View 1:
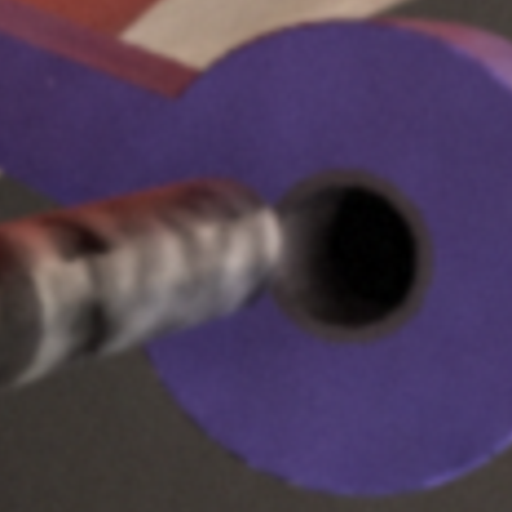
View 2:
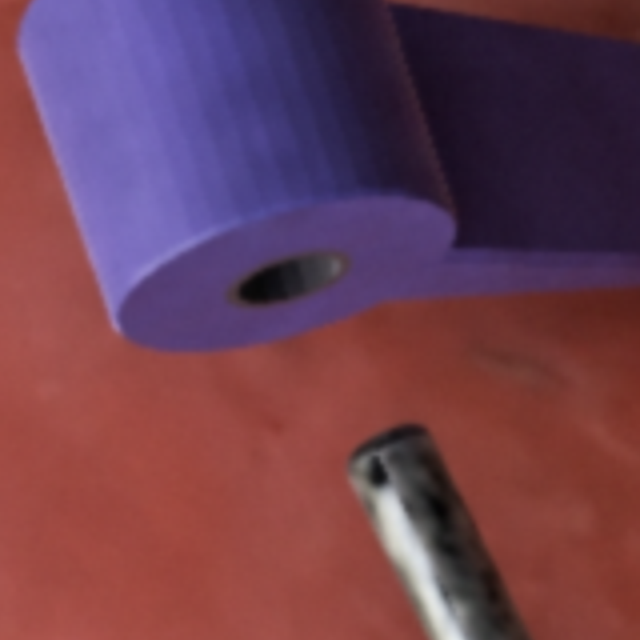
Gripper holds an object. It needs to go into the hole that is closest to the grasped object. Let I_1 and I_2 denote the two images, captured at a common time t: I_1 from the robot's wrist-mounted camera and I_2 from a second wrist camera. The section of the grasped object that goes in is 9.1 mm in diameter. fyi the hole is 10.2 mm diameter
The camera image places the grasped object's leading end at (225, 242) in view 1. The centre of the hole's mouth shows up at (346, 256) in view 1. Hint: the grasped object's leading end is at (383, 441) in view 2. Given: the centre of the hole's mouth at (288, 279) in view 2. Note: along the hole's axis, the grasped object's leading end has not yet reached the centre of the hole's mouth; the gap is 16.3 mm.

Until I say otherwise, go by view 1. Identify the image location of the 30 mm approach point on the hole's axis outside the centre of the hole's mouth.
(239, 288)
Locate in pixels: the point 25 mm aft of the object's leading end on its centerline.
(67, 287)
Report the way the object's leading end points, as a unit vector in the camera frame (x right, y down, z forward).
[0.54, -0.01, 0.84]
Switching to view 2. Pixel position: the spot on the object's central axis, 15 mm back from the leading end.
(451, 580)
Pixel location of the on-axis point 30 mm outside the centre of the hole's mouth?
(390, 581)
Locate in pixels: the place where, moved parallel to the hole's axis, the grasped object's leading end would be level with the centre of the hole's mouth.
(328, 279)
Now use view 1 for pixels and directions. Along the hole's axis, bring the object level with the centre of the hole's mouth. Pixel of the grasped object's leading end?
(284, 228)
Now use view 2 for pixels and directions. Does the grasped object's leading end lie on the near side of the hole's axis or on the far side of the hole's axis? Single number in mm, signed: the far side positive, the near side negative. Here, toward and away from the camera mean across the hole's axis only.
3.2
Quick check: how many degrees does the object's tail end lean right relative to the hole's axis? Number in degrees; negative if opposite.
8
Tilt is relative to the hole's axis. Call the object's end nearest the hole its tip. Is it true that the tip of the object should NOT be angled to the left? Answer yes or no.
yes
